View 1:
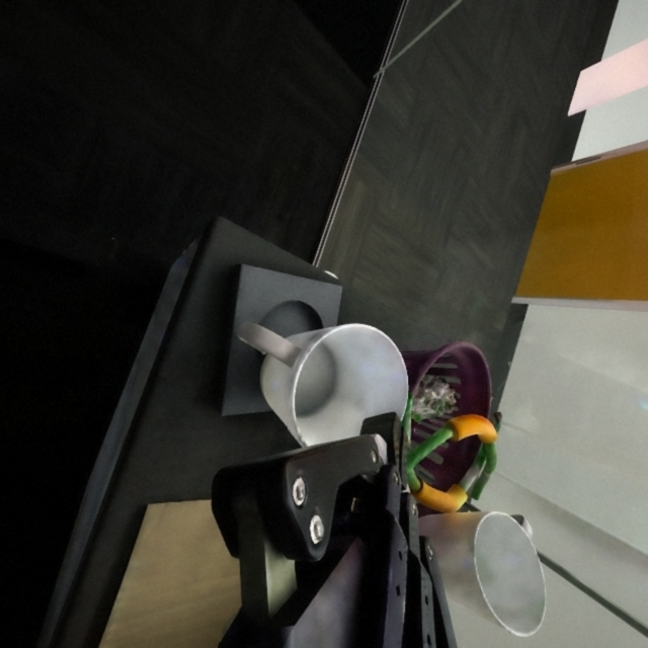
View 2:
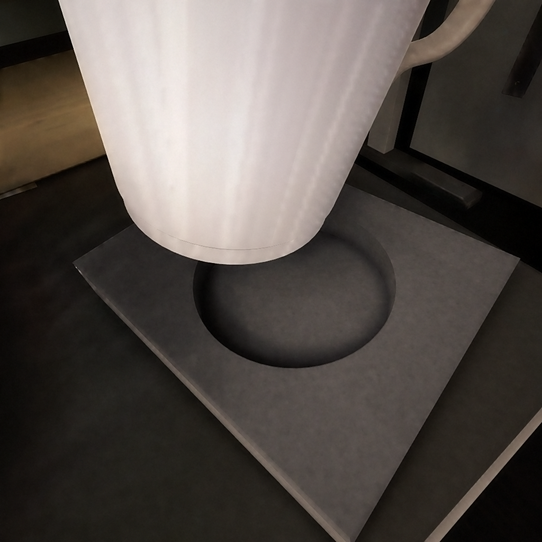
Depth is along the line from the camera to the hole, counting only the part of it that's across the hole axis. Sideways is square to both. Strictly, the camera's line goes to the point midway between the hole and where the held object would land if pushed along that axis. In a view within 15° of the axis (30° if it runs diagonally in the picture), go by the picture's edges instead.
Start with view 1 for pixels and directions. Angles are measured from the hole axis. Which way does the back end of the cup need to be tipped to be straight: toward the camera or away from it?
The back end needs to be tipped away from the camera.
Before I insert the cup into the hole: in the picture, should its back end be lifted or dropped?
Dropped
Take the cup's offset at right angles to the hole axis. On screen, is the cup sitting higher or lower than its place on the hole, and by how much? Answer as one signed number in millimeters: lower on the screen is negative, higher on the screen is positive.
-23.7 mm
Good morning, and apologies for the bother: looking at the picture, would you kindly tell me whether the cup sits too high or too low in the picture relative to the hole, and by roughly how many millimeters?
Too low, by 23.7 mm
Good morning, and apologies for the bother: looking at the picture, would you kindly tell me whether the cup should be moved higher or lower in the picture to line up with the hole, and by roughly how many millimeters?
Higher, by 23.7 mm
